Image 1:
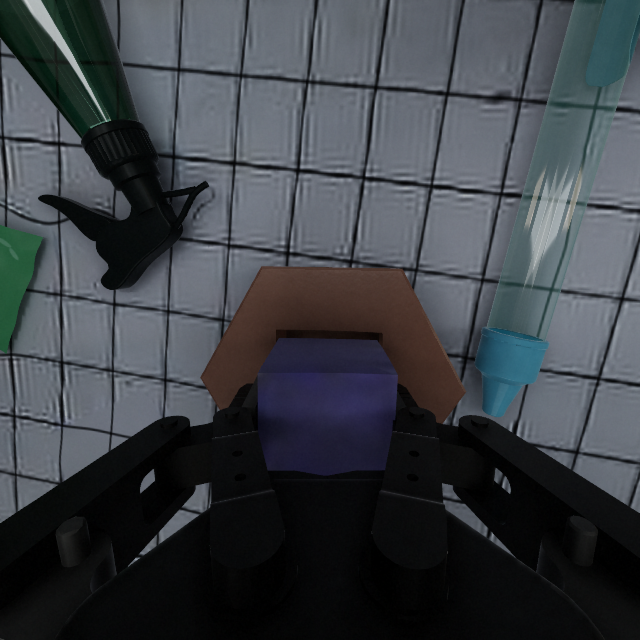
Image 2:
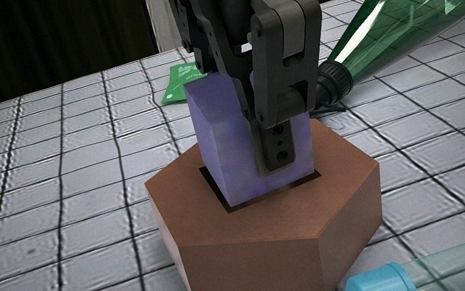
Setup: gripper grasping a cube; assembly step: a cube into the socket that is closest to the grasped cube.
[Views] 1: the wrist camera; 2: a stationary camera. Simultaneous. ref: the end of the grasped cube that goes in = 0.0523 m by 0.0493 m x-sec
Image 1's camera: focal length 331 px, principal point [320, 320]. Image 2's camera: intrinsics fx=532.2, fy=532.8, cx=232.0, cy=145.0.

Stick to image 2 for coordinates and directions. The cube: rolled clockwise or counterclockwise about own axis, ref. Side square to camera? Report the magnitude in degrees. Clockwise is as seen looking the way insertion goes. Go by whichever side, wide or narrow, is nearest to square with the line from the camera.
19° counterclockwise

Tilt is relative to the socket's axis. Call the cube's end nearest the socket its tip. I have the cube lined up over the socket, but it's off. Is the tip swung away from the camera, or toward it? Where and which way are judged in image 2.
Away from the camera.

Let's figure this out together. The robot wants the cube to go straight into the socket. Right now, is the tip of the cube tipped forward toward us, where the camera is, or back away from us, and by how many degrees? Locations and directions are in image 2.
Back away from us, 7 degrees.

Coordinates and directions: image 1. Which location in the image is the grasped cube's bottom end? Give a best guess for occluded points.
[326, 387]

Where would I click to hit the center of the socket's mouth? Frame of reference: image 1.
[327, 384]

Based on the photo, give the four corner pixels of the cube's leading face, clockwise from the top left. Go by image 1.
[278, 337], [377, 339], [372, 434], [278, 432]

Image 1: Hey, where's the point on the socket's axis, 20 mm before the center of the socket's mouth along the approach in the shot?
[324, 399]

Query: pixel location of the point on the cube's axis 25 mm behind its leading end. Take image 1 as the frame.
[328, 409]

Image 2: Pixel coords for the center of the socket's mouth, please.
[256, 172]

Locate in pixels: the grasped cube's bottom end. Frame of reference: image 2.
[254, 166]

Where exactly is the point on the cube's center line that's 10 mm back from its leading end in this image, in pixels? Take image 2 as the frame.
[252, 152]

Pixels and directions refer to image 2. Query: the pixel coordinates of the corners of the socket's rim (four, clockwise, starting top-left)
[195, 169], [278, 137], [323, 175], [229, 214]

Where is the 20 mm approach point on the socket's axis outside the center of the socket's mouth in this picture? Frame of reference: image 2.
[250, 143]

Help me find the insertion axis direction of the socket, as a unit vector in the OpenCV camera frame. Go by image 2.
[0.19, 0.85, 0.49]

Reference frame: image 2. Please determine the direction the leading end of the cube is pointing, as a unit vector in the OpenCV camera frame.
[0.17, 0.79, 0.58]

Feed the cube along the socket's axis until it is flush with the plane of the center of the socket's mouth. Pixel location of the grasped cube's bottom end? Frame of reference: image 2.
[256, 172]

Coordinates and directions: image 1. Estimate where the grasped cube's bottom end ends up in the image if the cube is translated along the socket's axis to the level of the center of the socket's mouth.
[327, 384]
